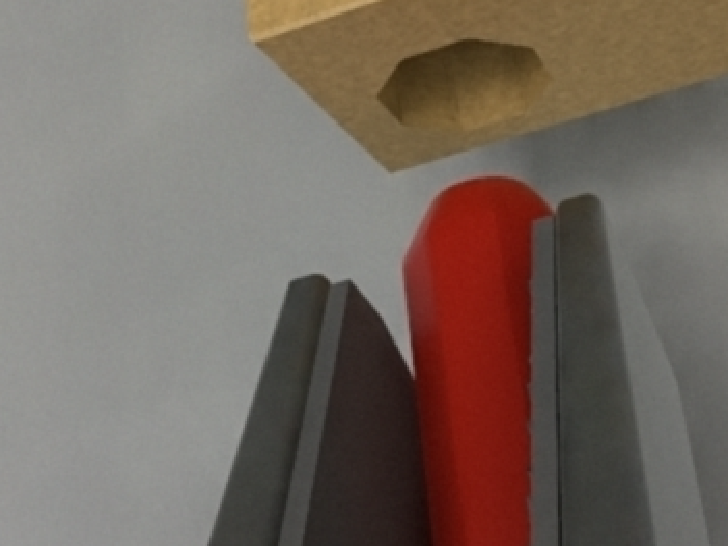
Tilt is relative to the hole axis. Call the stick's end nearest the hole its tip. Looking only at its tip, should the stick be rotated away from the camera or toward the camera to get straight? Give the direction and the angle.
Toward the camera, 3.1°

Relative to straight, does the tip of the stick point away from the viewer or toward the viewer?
away

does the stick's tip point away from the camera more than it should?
yes
